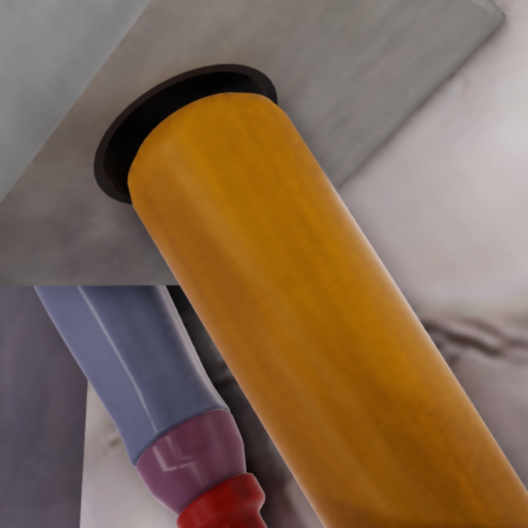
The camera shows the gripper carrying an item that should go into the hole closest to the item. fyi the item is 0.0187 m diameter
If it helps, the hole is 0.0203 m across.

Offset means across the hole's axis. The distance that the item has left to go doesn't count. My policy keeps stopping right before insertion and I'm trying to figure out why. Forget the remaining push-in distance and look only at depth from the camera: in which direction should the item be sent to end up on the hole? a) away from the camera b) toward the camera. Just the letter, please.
a
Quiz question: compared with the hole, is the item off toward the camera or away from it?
Toward it
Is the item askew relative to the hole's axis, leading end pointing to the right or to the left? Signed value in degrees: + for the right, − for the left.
0
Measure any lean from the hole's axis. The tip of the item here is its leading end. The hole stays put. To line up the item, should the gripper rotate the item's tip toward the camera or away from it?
Rotate the tip 4° away from the camera.
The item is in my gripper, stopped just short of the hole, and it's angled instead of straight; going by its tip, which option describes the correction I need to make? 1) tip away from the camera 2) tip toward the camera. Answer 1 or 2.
1
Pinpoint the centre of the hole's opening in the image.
[189, 139]
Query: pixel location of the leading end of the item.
[196, 137]
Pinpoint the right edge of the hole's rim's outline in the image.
[267, 93]
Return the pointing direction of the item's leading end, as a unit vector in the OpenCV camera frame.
[-0.51, -0.75, 0.41]
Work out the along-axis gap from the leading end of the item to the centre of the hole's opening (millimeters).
2.6
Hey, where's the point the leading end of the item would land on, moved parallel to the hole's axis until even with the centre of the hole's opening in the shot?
[186, 120]
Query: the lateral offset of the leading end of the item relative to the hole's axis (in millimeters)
3.5
